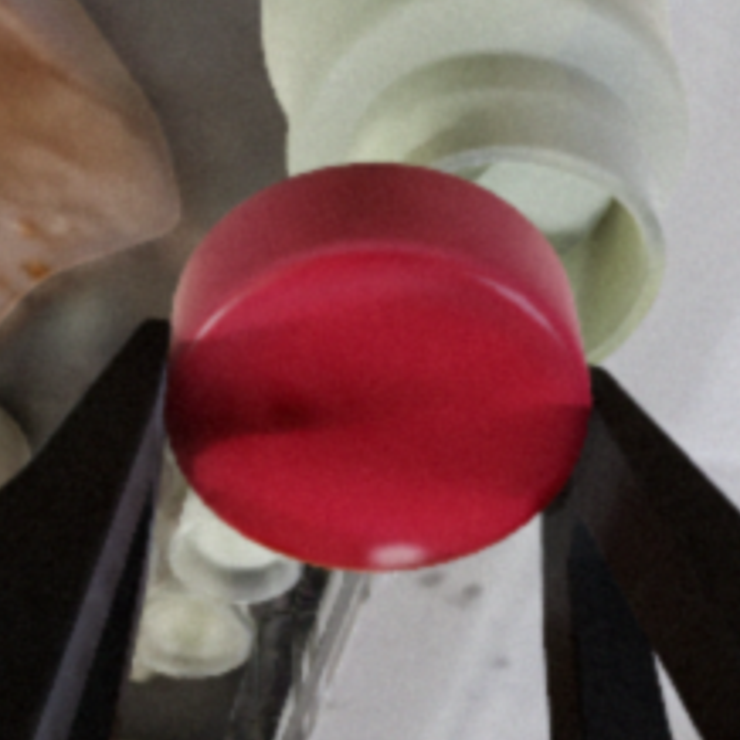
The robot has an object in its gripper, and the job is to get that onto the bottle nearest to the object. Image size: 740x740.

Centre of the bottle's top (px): (502, 279)
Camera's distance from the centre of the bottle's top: 14.4 cm
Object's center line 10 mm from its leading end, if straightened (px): (372, 408)
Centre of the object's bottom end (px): (371, 334)
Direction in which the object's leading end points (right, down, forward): [0.06, -0.55, 0.83]
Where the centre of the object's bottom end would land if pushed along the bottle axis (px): (369, 257)
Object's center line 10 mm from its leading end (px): (373, 401)
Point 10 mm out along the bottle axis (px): (511, 344)
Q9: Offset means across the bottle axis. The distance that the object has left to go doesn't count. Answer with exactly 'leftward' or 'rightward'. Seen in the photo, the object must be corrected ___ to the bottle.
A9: rightward
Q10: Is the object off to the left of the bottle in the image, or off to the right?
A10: It's off to the left.
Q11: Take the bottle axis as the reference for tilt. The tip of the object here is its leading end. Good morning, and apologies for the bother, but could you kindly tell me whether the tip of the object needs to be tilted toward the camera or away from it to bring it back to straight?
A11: Toward
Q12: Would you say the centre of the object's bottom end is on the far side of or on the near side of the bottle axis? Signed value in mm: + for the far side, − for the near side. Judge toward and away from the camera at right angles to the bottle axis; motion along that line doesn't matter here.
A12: -4.3
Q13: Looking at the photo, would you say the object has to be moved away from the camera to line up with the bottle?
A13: Yes
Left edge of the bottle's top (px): (342, 291)
